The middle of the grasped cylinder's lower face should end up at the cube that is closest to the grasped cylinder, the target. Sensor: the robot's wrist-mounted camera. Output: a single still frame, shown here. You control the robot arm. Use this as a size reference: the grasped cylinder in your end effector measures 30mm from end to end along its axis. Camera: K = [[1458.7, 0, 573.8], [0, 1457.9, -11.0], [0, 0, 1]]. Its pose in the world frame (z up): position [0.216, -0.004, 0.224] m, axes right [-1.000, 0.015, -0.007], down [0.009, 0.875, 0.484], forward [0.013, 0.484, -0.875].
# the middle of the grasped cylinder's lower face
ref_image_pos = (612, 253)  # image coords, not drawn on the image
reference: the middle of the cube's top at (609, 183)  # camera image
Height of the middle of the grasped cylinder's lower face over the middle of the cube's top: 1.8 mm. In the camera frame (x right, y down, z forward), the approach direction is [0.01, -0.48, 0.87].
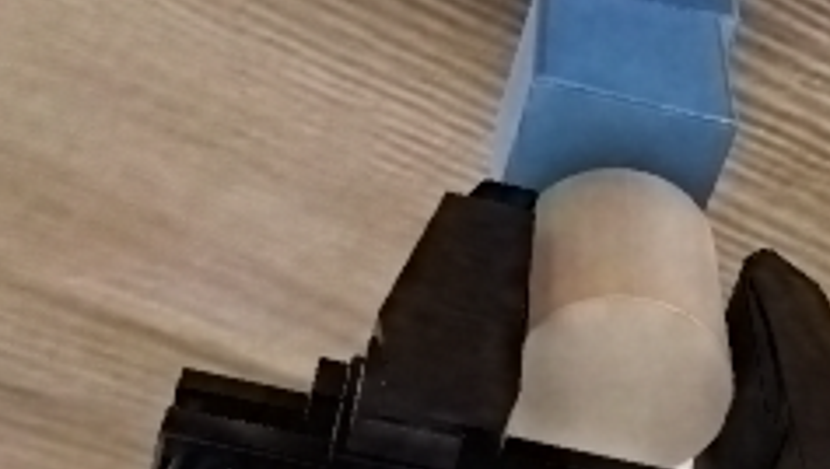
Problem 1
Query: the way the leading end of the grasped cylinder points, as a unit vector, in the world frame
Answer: [0.01, 0.07, -1.00]
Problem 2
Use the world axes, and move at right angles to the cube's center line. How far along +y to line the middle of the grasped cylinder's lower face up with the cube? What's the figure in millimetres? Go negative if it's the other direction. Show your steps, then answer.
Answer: Move right ≈ -0.2 mm, along [-1.00, -0.02, 0.00]
Move farther from the camera ≈ -10.9 mm, along [-0.02, 1.00, 0.00]
y: -0.2 × -0.02 + -10.9 × 1.0 = -10.9 mm
Final answer: -10.9
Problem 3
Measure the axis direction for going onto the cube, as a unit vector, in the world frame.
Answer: [0.00, 0.00, -1.00]
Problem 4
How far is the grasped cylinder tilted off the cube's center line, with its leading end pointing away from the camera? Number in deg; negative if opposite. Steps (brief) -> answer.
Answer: If it were straight, the grasped cylinder would be seen about 39° from end-on
It's seen about 35° from end-on
Its rear end leans 39 - 35 = 4° closer to the camera, so its leading end points farther from the camera
Final answer: 4
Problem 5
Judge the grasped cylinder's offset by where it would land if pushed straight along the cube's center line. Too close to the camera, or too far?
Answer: Too far.
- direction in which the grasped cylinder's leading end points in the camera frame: [0.00, -0.42, 0.91]
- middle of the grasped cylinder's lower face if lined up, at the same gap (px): (609, 191)
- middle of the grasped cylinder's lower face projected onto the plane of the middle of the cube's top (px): (612, 245)
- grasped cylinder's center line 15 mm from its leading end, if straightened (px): (614, 325)
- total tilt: 4 degrees
